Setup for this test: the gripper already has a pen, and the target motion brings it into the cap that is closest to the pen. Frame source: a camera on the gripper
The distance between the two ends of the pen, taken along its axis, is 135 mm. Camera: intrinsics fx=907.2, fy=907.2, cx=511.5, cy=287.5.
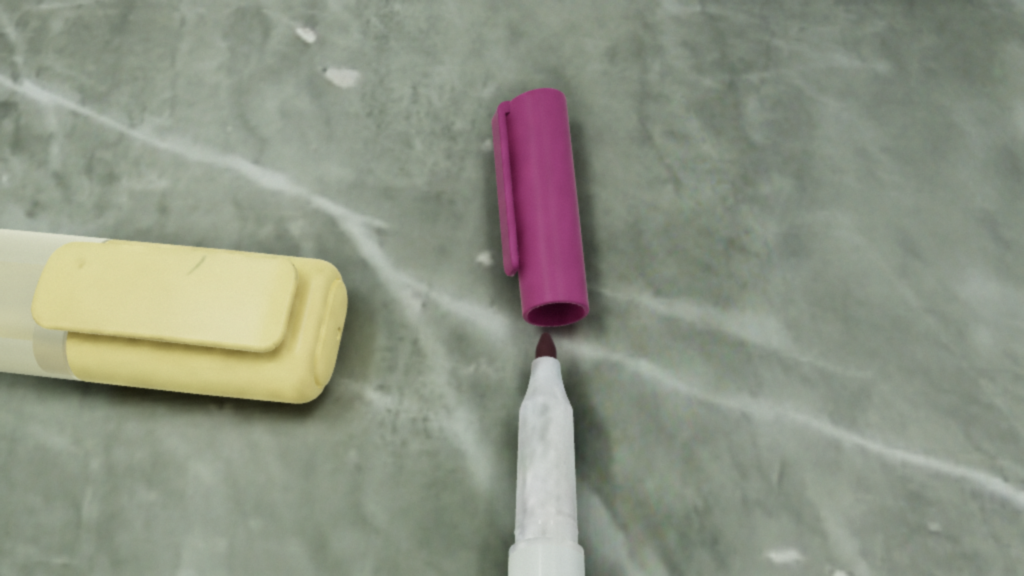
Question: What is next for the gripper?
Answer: Swing the pen's back end 4 deg to the right and 14 deg away from the viewer, pivoting on its leading end. Move the pen 2 mm to the right and 3 mm away from the viewer. Then push it straight in.
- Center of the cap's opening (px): (556, 314)
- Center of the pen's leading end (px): (545, 333)
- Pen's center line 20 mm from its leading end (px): (546, 448)
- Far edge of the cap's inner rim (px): (556, 325)
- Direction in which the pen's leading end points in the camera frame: [0.02, -0.79, 0.61]
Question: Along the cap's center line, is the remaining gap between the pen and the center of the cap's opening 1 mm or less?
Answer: No
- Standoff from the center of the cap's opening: 4 mm
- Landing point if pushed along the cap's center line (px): (543, 307)
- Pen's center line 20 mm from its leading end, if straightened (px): (558, 459)
